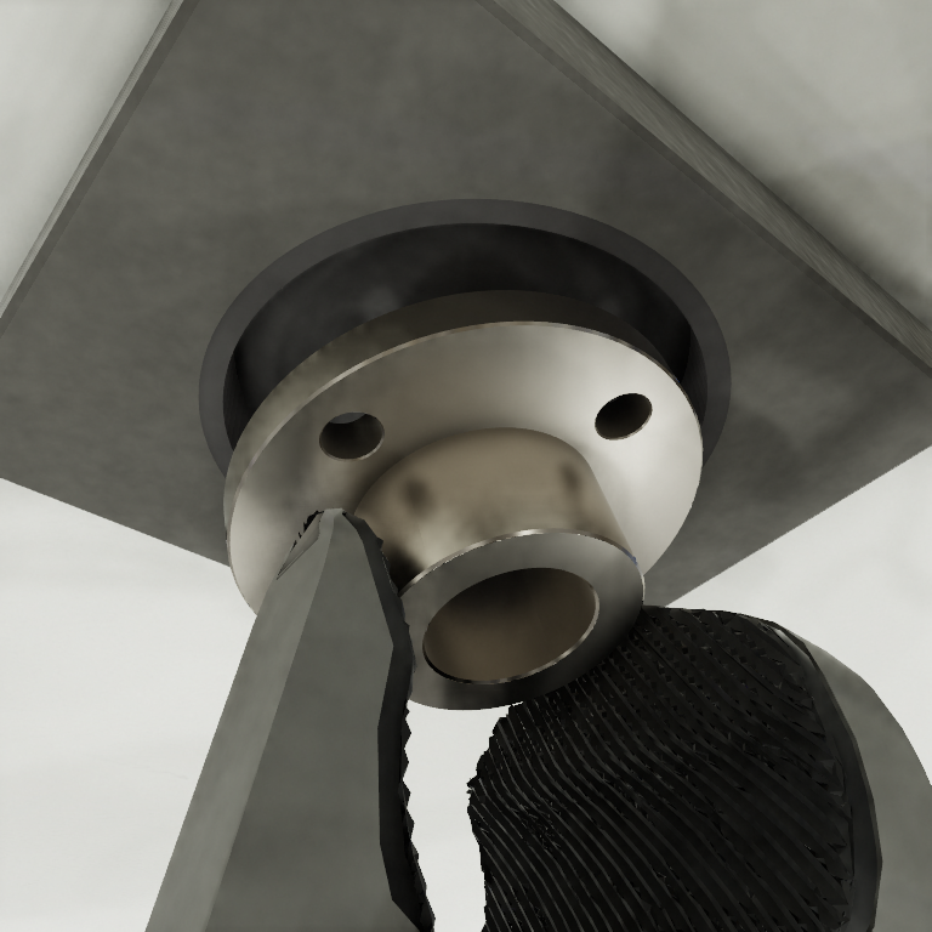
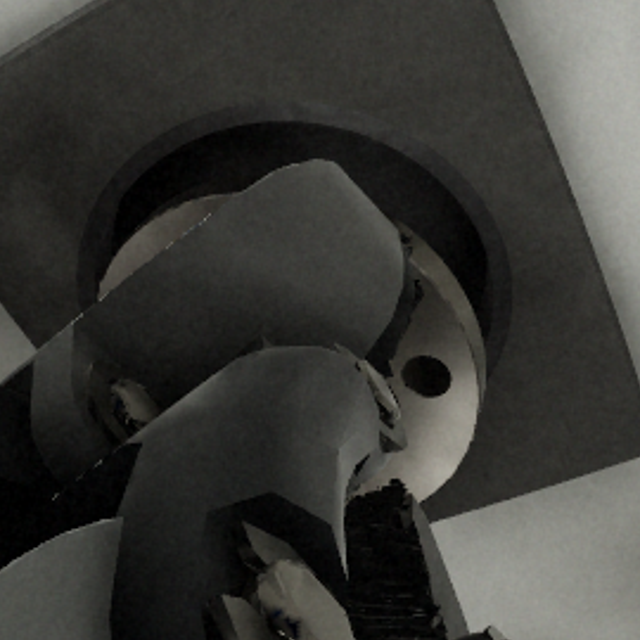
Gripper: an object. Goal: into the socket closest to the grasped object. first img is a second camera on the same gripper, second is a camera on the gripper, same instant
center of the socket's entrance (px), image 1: [466, 427]
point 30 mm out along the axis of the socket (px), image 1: [477, 624]
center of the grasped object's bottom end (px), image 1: [463, 488]
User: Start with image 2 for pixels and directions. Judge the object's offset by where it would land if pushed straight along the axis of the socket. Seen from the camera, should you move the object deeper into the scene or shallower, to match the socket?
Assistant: Shallower
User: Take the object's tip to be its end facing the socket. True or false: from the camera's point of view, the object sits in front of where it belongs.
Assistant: False
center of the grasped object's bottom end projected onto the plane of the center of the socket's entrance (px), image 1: [460, 425]
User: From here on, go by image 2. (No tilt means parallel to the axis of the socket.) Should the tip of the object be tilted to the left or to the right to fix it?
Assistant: The tip should be tilted to the left.
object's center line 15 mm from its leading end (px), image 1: [495, 581]
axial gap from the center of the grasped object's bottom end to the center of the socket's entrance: 11 mm
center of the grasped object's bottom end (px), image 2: [289, 355]
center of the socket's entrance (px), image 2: [291, 309]
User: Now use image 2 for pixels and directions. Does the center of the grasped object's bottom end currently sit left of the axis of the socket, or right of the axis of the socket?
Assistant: right
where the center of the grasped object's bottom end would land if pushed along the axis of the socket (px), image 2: [295, 313]
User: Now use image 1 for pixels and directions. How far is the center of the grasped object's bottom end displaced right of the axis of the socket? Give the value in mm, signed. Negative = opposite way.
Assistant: -1
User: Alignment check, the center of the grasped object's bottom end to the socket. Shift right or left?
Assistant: right
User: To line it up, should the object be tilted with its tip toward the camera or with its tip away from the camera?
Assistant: Tilt it 4° with its tip toward the camera.
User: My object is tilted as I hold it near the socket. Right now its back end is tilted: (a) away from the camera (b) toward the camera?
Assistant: b
